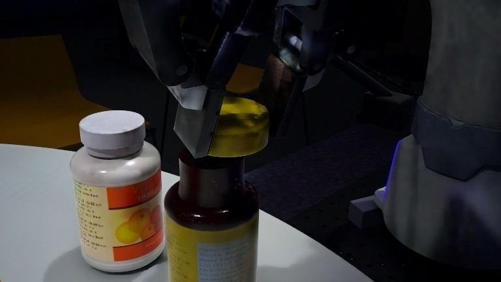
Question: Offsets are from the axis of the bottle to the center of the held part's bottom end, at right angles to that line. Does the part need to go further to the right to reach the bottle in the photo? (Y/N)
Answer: N
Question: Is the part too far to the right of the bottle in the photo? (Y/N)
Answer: Y
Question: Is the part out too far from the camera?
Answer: No
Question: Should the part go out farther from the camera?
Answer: Yes
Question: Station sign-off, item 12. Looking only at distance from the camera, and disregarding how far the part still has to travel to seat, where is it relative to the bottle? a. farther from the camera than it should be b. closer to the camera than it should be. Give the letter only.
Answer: b
